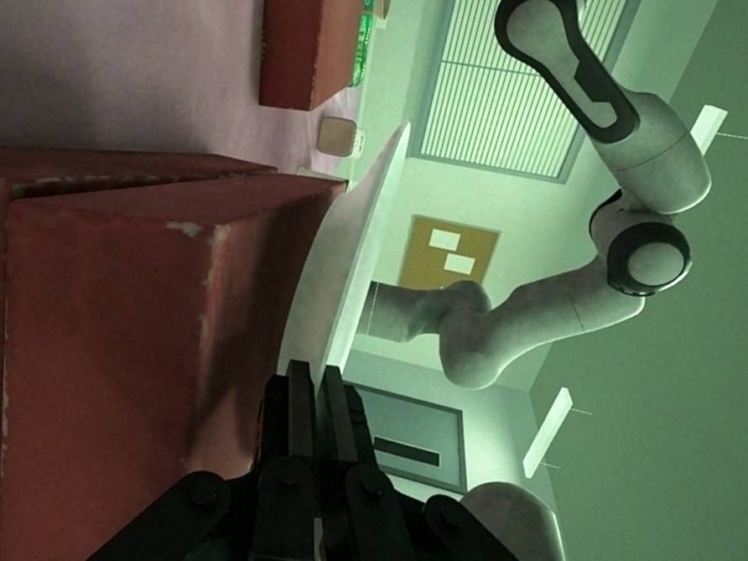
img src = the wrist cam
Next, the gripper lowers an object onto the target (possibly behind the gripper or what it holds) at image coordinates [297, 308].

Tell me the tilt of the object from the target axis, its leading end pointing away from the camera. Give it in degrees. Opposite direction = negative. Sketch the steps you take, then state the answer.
If it were straight, the object would be seen about 82° from end-on
It's seen about 82° from end-on
Its back end leans 82 - 82 = 0°
Final answer: 0
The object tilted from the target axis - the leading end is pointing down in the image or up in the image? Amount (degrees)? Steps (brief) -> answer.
Leading end at [315, 289]
20 mm back along its center line: [354, 302]
If it were straight, that would be at [355, 298]
The difference has a component of 3.5 px down in the image
At about 2.07 px/mm, that's 3.5 / 2.07 = 1.7 mm
Its back end leans asin(1.7 / 20) = 5° that way, so its leading end points up in the image
Final answer: Up, 5°
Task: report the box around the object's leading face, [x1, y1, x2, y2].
[275, 192, 346, 392]
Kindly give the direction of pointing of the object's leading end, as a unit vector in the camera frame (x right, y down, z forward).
[-0.95, -0.28, 0.16]
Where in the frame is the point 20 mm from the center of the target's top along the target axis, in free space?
[335, 317]
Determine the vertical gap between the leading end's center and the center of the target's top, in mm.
8.3 mm
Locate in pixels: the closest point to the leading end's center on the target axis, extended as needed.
[312, 311]
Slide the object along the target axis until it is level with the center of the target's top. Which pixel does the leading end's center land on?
[299, 286]
